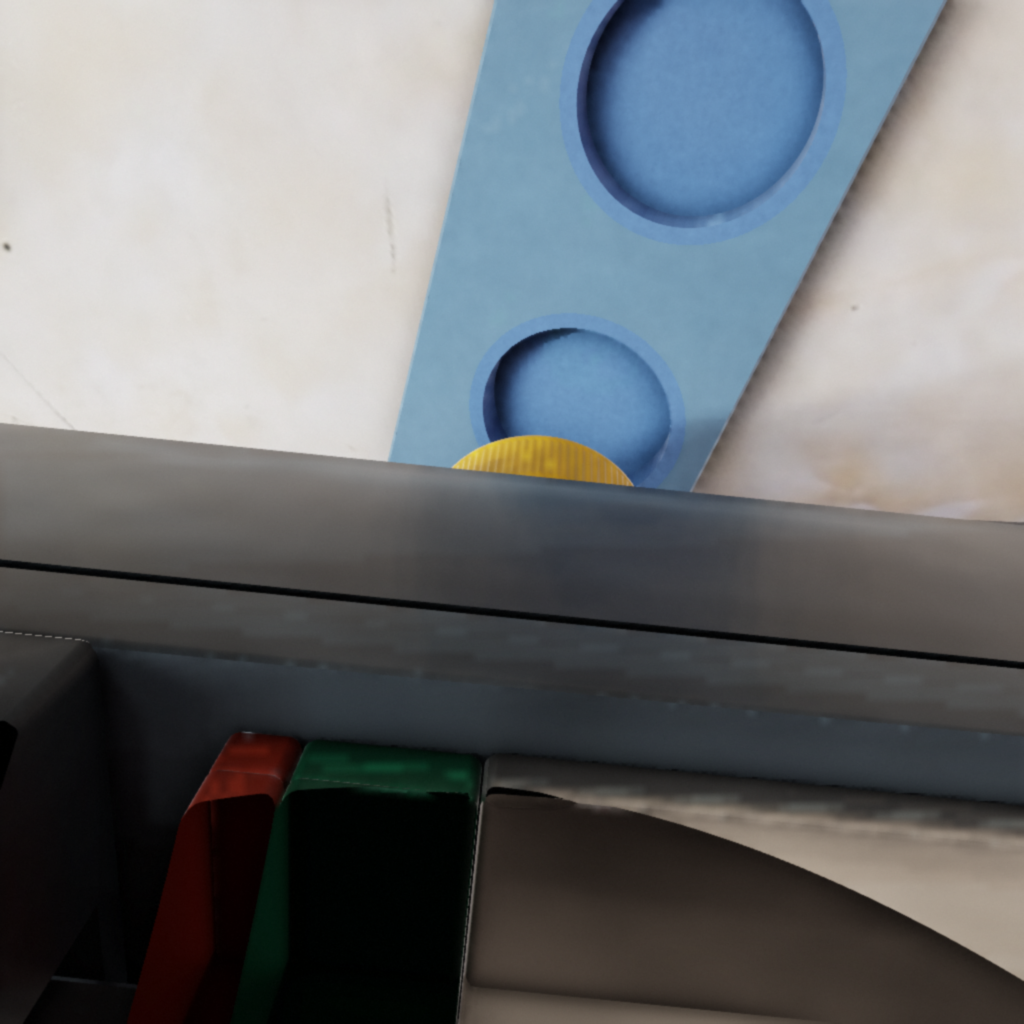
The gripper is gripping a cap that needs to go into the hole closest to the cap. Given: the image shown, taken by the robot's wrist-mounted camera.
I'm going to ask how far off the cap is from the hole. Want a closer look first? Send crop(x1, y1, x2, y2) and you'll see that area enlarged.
crop(320, 280, 780, 740)
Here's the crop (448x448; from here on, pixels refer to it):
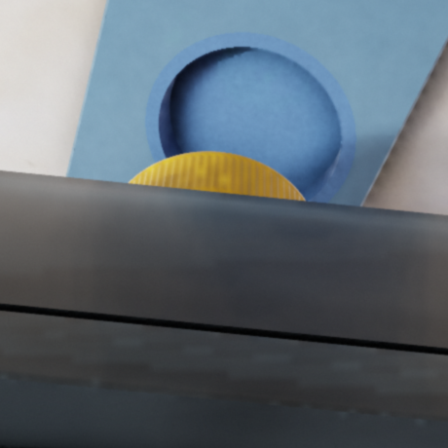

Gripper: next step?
Swing the cap's rear end 10 deg left and 5 deg away from the camera, pivoting on its leading end. Move the cap 1.8 mm left and 1.6 mm towards the camera. Then push it straight in.
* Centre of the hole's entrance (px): x=247, y=136
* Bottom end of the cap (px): x=211, y=246
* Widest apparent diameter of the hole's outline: 186 px
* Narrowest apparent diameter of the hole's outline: 164 px
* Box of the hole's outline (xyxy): [158, 47, 340, 215]
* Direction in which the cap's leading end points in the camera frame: [0.08, -0.52, 0.85]
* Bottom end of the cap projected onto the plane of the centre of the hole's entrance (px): x=253, y=148
